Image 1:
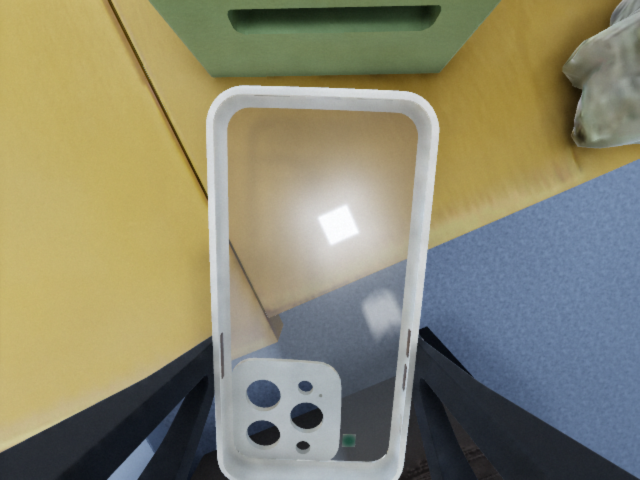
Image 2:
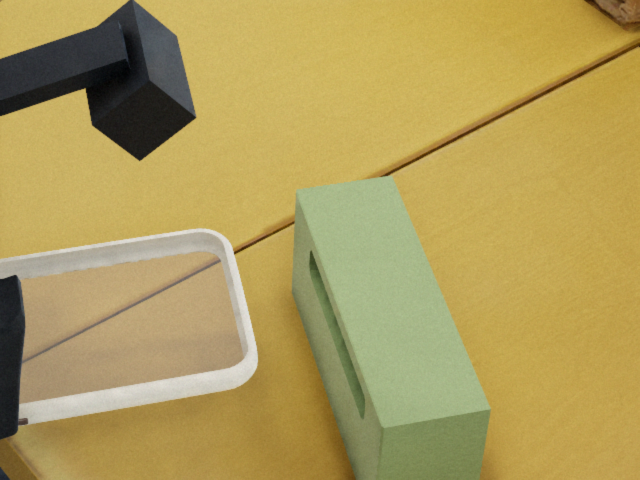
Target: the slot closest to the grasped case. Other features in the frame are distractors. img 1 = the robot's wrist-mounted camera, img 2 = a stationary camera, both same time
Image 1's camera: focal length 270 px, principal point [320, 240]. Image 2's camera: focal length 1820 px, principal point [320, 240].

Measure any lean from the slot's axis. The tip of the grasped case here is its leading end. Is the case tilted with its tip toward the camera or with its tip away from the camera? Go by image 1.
It's tilted 4° with its tip toward the camera.
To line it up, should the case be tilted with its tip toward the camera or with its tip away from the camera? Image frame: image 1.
Tilt it 4° with its tip away from the camera.
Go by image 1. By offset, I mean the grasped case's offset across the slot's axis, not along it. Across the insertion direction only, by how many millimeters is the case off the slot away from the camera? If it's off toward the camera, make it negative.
-20.6 mm
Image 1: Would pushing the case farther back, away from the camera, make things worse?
No
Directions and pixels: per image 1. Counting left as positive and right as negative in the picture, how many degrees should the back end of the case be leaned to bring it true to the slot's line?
-3°
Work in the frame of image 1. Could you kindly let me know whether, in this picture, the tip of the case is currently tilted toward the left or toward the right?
The tip is tilted toward the right.
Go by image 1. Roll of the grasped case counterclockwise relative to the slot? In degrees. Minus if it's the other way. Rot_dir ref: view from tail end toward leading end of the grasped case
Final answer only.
0
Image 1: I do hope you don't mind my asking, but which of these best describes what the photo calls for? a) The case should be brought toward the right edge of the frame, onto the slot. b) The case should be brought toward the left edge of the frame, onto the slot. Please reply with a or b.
a
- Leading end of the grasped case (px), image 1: [323, 90]
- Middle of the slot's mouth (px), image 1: [333, 20]
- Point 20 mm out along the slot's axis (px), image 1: [333, 75]
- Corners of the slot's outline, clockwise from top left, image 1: [224, 9], [444, 4], [429, 30], [236, 34]
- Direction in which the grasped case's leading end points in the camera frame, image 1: [0.03, -0.98, -0.17]
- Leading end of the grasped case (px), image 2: [245, 300]
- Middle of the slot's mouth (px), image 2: [336, 333]
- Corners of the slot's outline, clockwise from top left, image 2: [310, 246], [365, 399], [363, 425], [308, 272]
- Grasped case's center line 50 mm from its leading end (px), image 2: [108, 323]
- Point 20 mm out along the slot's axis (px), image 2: [283, 341]
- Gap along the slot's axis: 33.9 mm
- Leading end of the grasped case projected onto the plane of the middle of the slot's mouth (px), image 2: [335, 286]
